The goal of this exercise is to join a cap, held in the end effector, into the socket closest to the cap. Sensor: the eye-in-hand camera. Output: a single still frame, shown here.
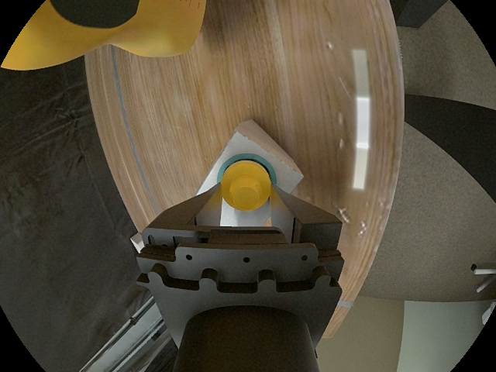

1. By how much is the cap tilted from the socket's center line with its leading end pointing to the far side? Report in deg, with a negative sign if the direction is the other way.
7

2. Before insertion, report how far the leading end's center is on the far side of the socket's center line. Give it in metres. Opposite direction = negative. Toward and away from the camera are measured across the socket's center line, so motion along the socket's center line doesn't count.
0.0004

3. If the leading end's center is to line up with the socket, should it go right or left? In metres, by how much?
Right, 0.0007 m

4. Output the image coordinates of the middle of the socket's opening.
[246, 182]

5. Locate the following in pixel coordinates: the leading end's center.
[245, 184]

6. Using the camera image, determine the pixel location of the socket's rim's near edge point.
[246, 158]

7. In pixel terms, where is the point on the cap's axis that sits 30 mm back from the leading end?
[245, 198]

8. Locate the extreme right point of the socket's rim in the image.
[271, 182]

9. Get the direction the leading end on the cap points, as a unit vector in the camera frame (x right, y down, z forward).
[0.00, -0.33, 0.94]

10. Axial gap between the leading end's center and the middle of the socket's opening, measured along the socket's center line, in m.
0.0032 m

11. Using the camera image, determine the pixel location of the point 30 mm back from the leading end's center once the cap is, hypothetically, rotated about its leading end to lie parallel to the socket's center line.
[245, 202]

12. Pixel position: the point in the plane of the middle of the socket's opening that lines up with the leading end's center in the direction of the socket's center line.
[245, 182]
